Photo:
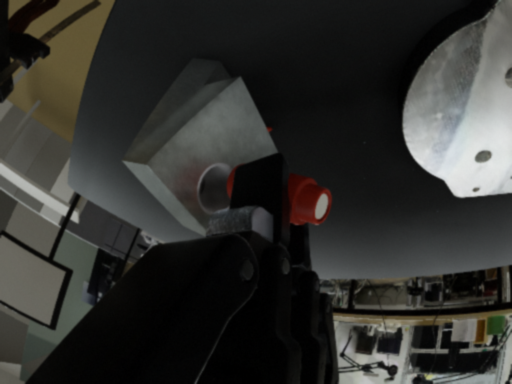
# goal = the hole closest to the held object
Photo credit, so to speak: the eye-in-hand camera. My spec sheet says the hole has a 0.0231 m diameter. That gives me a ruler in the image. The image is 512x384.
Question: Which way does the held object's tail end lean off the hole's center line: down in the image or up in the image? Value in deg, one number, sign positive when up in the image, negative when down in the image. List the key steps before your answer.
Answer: Leading end at [241, 183]
30 mm back along its center line: [292, 198]
If it were straight, that would be at [295, 193]
The difference has a component of 5.1 px down in the image
At about 2.53 px/mm, that's 5.1 / 2.53 = 2.0 mm
Its tail end leans asin(2.0 / 30) = 4° that way, so its leading end points up in the image
=> -4
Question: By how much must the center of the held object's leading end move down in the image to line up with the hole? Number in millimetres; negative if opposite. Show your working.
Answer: Leading end at [241, 183], hole at [218, 189]
Gap along the axis ≈ 8.6 mm
Pushed straight in, it lands at [229, 180]
Its miss has a component of 10.8 px up in the image
Scale that way ≈ 2.04 px/mm
Offset = 10.8 / 2.04 = 5.3 mm
=> +5.3
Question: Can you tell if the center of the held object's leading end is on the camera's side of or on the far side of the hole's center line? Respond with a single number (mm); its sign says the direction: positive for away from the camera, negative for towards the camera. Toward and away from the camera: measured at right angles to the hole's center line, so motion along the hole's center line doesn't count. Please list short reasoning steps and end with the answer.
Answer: Leading end at [241, 183], hole at [218, 189]
Gap along the axis ≈ 8.6 mm
Pushed straight in, it lands at [229, 180]
Its miss has a component of 8.8 px away from the camera
Scale that way ≈ 1.51 px/mm
Offset = 8.8 / 1.51 = 5.8 mm
=> +5.8
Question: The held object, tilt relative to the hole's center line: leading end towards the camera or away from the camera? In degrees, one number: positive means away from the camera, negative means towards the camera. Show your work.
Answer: Leading end at [241, 183]
30 mm back along its center line: [292, 198]
If it were straight, that would be at [295, 193]
The difference has a component of 1.5 px towards the camera
At about 1.3 px/mm, that's 1.5 / 1.3 = 1.2 mm
Its tail end leans asin(1.2 / 30) = 2° that way, so its leading end points away from the camera
=> +2
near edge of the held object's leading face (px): [226, 179]
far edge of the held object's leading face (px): [255, 186]
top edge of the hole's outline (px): [223, 166]
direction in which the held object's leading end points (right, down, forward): [-0.71, -0.22, 0.67]
